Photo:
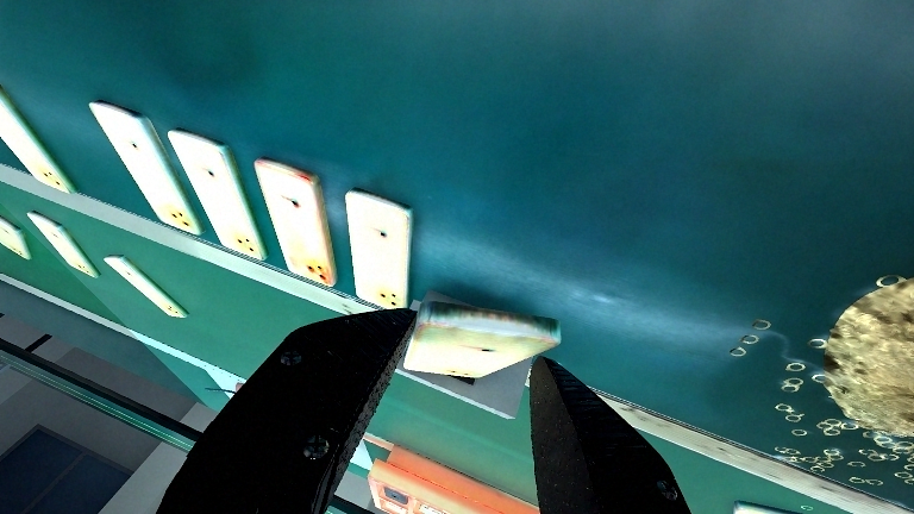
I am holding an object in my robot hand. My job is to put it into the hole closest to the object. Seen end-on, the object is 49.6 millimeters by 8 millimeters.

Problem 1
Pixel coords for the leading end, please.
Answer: (442, 367)
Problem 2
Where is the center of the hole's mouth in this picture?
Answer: (440, 364)
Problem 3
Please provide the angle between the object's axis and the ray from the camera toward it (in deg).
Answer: 10
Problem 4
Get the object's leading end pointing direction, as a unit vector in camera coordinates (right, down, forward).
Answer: [-0.18, 0.41, 0.90]
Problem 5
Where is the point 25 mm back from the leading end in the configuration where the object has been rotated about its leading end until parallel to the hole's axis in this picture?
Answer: (442, 361)
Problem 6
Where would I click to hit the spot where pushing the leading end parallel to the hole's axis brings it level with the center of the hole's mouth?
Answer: (442, 368)
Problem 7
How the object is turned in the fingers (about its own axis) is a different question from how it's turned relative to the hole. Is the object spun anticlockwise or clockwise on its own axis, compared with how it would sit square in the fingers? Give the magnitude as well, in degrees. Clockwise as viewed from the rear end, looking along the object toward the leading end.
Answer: 12° anticlockwise
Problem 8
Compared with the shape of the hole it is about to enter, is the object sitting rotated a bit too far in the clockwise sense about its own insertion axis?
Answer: No
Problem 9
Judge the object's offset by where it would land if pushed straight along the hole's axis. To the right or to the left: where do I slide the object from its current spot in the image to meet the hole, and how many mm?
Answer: To the left, 1.4 mm
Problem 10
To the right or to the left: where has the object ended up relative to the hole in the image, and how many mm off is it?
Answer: To the right, 1.4 mm
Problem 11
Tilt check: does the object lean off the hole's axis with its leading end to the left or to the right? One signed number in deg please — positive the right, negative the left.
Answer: -8
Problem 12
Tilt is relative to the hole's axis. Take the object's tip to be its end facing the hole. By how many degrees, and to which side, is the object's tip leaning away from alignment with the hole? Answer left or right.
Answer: 8 degrees, left
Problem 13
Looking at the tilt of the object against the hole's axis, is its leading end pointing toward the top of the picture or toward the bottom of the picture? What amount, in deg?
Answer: 1° up
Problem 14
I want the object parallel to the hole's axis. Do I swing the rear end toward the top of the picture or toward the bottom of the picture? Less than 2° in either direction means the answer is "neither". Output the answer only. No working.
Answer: neither
